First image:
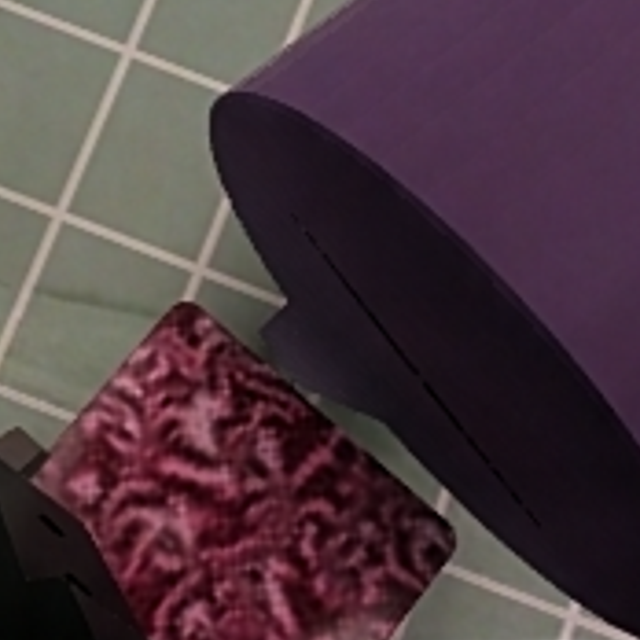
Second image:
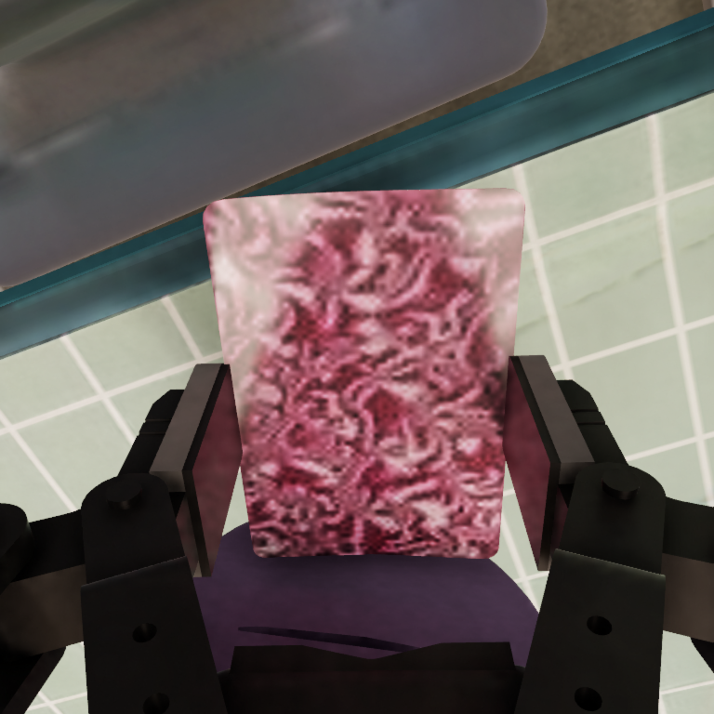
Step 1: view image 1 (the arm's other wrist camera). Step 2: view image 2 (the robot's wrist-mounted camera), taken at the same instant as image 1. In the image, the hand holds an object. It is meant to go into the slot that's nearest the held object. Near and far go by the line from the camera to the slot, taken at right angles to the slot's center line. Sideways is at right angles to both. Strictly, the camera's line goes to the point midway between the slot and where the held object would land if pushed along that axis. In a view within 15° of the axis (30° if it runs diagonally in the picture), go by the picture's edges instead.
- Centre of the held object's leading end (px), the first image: (322, 412)
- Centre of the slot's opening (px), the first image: (410, 366)
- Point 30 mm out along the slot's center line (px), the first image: (241, 504)
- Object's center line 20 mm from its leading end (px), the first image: (238, 515)
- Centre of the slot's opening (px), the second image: (366, 642)
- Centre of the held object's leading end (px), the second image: (375, 556)
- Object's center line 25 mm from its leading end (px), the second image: (372, 470)
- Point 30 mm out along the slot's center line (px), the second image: (391, 543)
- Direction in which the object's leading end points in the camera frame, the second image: [0.04, 0.87, 0.49]
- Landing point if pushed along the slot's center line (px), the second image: (367, 591)
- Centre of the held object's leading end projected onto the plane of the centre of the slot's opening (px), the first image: (380, 365)
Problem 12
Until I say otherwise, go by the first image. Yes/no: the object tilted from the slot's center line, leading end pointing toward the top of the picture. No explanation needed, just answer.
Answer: Yes
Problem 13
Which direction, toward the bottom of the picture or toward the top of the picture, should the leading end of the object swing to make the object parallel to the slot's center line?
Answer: Down
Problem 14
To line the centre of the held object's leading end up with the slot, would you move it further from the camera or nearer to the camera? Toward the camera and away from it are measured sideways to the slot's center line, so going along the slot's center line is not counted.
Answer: Nearer
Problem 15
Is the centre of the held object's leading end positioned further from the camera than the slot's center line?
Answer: Yes
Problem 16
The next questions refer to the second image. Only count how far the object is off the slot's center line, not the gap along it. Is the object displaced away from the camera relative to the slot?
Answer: Yes
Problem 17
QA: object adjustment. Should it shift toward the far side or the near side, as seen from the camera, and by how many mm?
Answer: Near side, 14.2 mm
